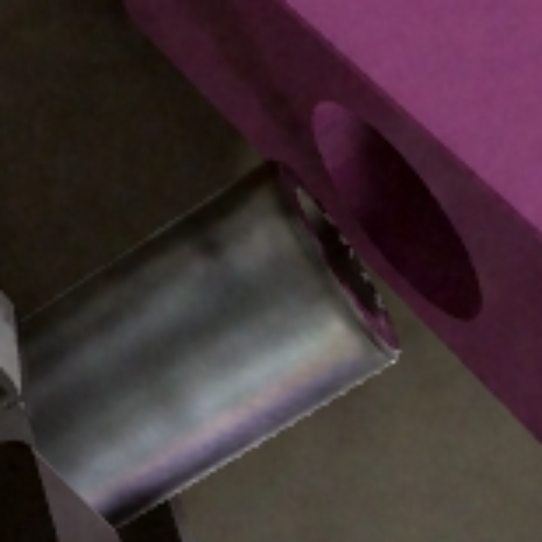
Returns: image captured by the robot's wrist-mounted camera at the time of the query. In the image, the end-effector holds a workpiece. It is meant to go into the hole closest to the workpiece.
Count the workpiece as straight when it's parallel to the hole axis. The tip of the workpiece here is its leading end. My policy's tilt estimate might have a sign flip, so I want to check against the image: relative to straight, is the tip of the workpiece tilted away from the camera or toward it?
The tip is tilted toward the camera.
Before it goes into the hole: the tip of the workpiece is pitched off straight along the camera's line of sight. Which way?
Toward the lens
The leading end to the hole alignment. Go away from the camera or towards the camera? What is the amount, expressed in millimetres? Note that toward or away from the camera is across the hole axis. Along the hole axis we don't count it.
4.4 mm towards
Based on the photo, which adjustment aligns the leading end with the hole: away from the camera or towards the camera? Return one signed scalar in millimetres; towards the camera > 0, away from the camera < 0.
4.4
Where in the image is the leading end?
[339, 254]
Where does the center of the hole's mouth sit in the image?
[393, 212]
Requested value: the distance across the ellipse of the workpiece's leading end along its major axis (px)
239
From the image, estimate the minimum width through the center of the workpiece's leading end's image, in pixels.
30
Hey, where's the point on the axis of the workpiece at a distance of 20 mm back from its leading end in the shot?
[209, 335]
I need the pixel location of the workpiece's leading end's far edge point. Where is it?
[352, 248]
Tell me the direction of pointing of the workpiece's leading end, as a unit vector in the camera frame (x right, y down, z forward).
[0.83, -0.53, -0.20]
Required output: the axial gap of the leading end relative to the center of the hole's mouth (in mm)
7.6
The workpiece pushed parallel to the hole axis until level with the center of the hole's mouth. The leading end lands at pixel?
[386, 220]
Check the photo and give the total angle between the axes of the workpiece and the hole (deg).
21
